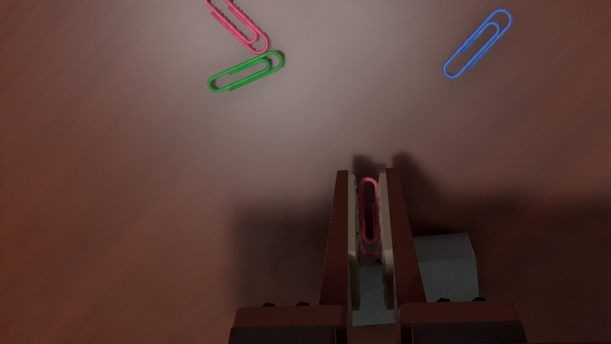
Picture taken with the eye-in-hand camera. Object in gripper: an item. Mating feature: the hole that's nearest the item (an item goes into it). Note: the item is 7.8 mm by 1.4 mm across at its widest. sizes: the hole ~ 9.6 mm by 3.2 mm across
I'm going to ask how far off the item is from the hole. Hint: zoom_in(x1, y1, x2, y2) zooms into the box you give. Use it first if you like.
zoom_in(330, 170, 440, 280)
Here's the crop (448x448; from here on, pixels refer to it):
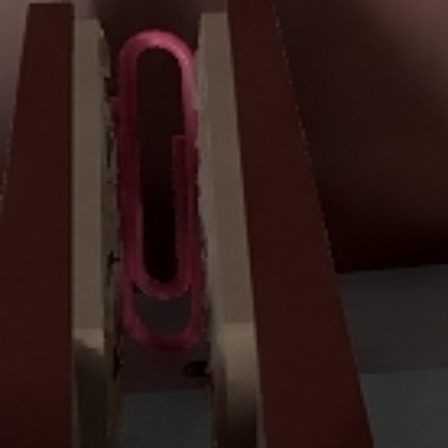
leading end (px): [165, 351]
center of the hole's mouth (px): [244, 364]
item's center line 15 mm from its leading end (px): [157, 183]
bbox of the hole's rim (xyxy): [186, 353, 303, 376]
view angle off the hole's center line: 67 deg
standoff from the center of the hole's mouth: 1.1 mm
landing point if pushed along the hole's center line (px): [166, 363]
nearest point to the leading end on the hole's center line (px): [243, 352]
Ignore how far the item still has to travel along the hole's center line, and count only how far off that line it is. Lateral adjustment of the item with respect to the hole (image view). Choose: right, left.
Right
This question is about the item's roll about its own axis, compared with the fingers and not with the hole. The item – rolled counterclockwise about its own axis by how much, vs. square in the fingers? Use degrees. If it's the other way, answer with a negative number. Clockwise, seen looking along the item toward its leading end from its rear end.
-17
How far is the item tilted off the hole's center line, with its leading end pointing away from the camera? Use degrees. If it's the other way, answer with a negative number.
2
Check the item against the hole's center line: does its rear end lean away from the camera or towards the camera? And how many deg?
2 deg towards
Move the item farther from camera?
No
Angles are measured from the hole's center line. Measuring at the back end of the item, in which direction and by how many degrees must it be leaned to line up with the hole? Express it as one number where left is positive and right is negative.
+4°
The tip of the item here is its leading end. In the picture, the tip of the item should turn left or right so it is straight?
right
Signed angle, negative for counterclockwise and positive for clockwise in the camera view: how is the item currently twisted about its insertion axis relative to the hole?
15°
